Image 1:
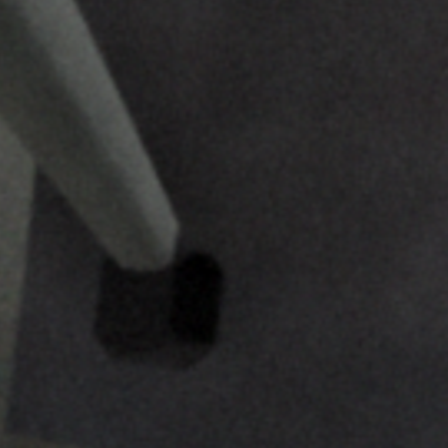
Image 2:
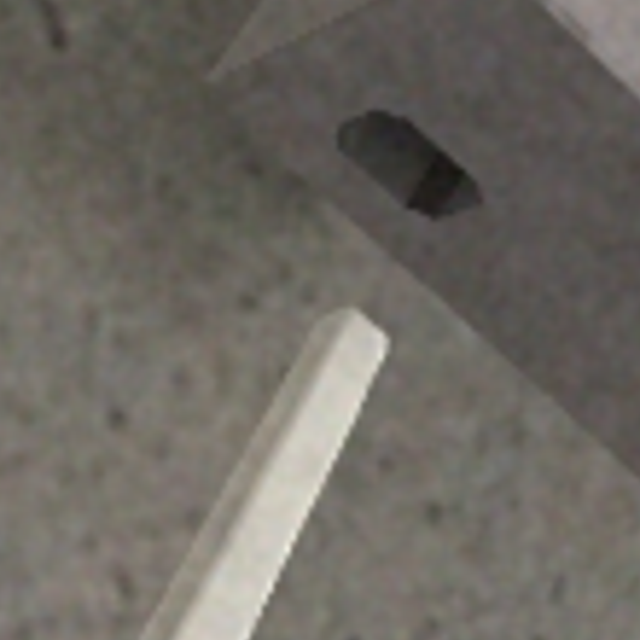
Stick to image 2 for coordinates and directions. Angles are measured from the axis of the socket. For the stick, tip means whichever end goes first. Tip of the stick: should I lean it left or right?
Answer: Right.
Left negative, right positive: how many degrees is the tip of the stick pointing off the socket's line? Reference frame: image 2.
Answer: -4°
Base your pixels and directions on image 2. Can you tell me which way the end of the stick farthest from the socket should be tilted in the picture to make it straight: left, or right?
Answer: Left
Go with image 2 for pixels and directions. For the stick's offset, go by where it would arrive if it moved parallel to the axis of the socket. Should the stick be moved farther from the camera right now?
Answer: Yes
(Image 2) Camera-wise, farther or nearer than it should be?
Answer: Nearer
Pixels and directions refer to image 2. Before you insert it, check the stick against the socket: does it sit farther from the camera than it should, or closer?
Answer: Closer
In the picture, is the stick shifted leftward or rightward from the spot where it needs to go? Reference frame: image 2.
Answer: It's shifted rightward.
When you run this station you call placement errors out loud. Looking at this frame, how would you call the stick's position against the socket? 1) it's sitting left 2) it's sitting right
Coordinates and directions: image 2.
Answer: 2
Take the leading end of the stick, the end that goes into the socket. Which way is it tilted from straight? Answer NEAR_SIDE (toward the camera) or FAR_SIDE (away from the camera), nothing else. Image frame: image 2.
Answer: FAR_SIDE
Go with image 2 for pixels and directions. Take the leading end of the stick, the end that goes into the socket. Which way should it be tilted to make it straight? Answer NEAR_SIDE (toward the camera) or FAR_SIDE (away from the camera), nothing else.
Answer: NEAR_SIDE
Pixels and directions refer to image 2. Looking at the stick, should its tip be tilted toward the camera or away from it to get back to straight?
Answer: toward
